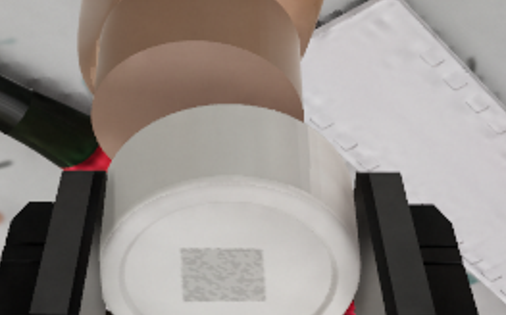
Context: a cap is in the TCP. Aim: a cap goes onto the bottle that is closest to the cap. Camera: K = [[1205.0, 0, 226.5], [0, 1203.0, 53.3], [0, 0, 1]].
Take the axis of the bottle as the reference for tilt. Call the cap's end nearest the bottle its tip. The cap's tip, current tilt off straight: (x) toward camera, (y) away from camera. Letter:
y

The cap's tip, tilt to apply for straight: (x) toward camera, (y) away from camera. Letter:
x

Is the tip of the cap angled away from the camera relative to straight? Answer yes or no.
yes

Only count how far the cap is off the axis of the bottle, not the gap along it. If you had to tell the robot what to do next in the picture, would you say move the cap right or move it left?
I'd say move it left.

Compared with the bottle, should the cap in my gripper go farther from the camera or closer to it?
It should go closer to the camera.
